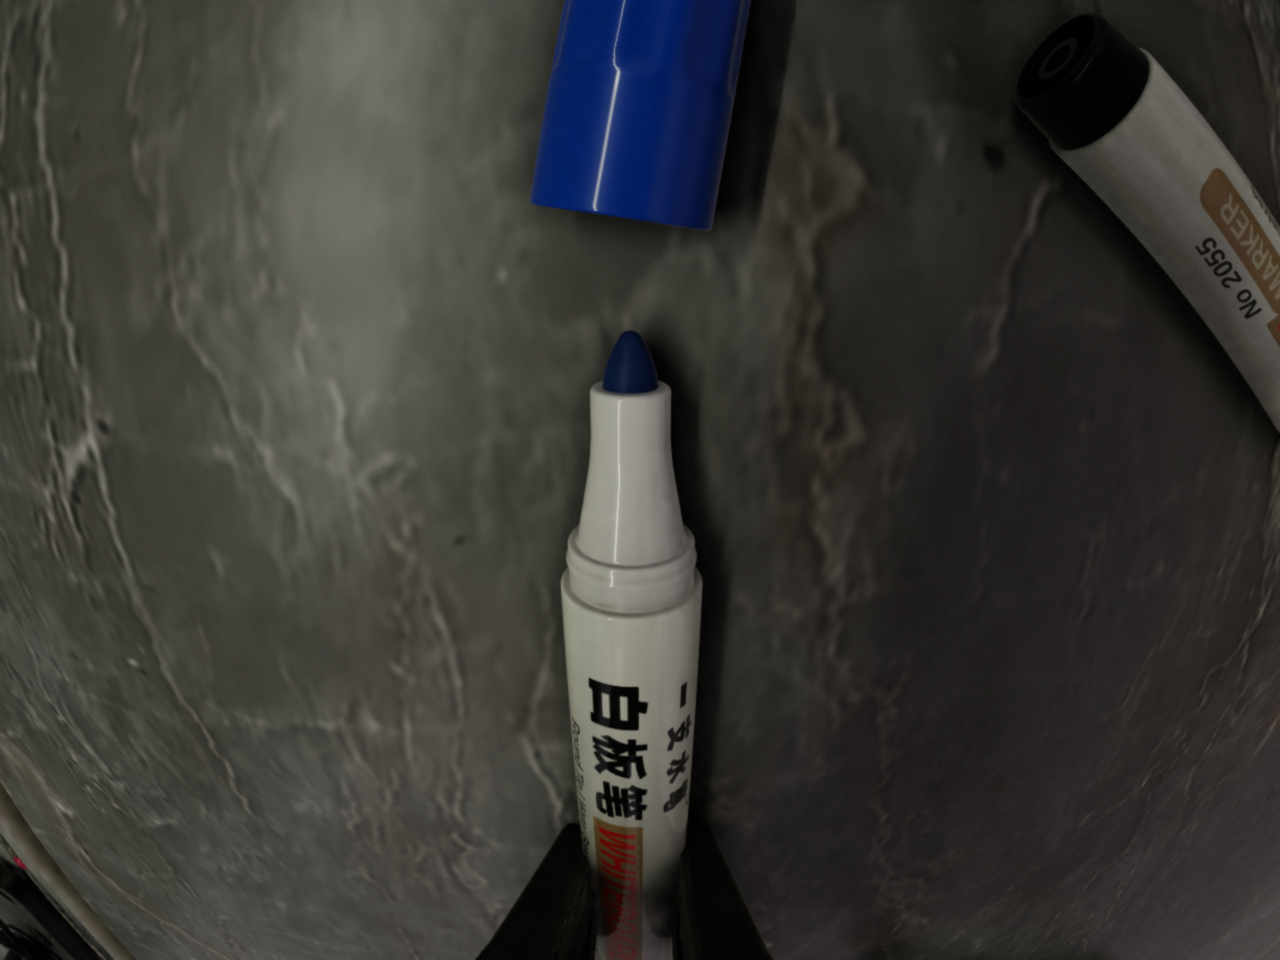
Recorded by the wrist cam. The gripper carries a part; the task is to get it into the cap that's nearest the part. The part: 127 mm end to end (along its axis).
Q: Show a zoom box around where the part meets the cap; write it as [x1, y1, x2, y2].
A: [320, 60, 890, 630]
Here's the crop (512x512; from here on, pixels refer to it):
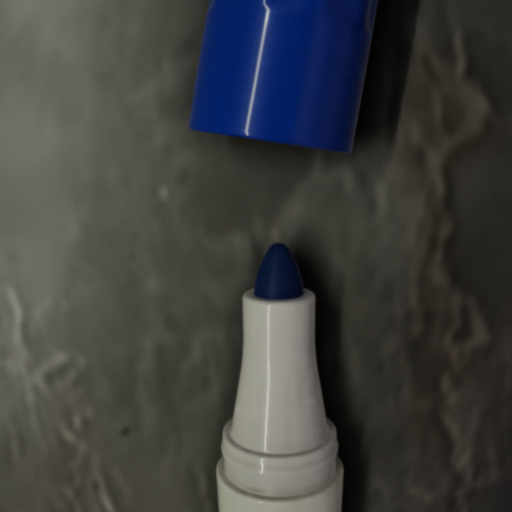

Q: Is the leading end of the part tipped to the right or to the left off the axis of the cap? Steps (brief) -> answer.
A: Leading end at (278, 242)
20 mm back along its center line: (279, 435)
If it were straight, that would be at (249, 431)
The difference has a component of 30.4 px to the right
At about 9.57 px/mm, that's 30.4 / 9.57 = 3.2 mm
Its rear end leans asin(3.2 / 20) = 9° that way, so its leading end points to the left
=> Left
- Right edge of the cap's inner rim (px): (341, 151)
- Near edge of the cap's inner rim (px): (268, 141)
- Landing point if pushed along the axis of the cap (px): (295, 143)
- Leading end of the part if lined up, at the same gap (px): (254, 243)
